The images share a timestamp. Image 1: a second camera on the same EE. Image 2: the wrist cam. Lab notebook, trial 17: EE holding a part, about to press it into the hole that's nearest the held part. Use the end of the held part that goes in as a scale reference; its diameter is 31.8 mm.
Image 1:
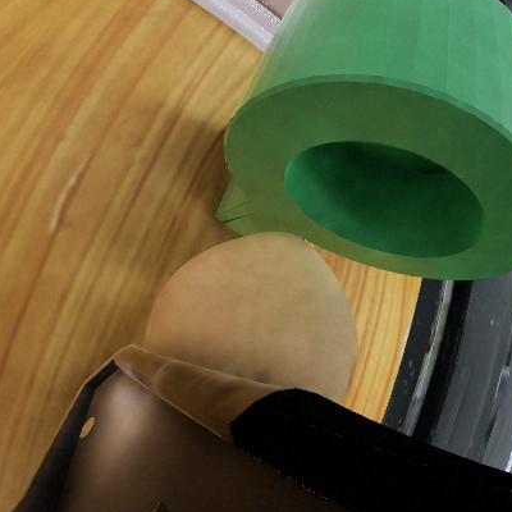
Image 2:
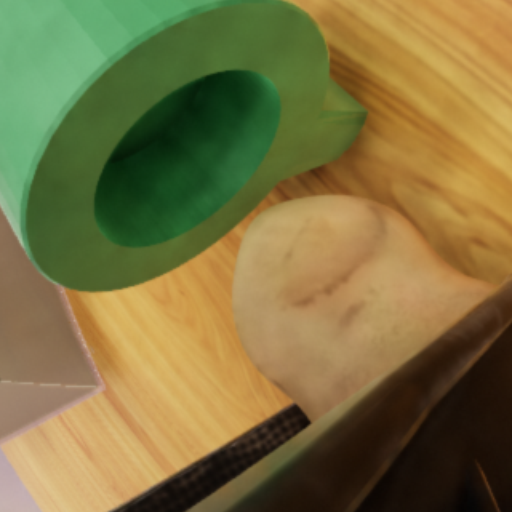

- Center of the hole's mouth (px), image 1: (382, 210)
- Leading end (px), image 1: (292, 237)
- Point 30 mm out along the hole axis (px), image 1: (323, 399)
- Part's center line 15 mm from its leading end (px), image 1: (259, 325)
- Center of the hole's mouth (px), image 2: (193, 165)
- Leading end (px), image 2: (258, 219)
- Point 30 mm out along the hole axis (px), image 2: (332, 319)
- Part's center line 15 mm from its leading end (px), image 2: (322, 285)
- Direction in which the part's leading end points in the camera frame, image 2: [-0.71, -0.67, 0.22]
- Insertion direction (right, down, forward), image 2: [-0.70, -0.68, 0.23]
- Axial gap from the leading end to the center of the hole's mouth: 7.8 mm
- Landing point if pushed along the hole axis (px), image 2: (229, 186)
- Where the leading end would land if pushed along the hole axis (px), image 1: (306, 196)
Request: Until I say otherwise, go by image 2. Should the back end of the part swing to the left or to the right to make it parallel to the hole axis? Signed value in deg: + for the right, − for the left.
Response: -1
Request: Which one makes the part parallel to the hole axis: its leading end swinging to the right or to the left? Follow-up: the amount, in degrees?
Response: 1° right
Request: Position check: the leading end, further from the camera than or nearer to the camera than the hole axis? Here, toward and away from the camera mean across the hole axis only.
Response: Further
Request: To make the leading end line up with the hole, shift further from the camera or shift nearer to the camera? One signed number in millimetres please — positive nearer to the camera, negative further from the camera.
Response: 12.7
